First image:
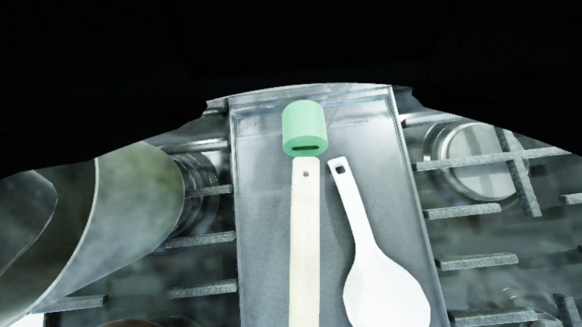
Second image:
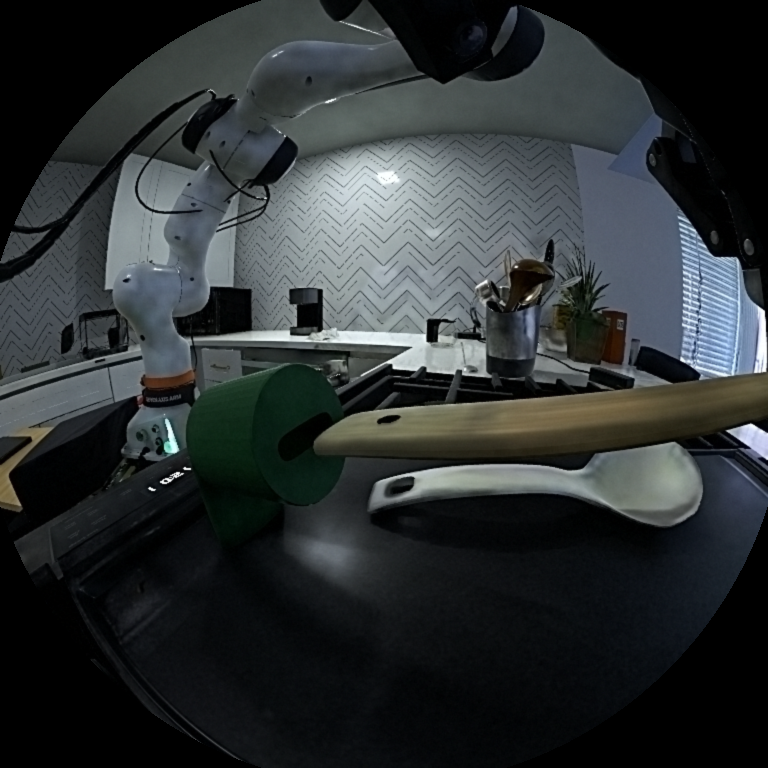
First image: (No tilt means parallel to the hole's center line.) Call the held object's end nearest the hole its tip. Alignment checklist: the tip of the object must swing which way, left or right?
left
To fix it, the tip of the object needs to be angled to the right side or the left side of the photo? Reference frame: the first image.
It needs to be angled to the left side.
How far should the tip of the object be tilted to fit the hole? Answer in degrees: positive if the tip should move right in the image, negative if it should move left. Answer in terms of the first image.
-4.2°
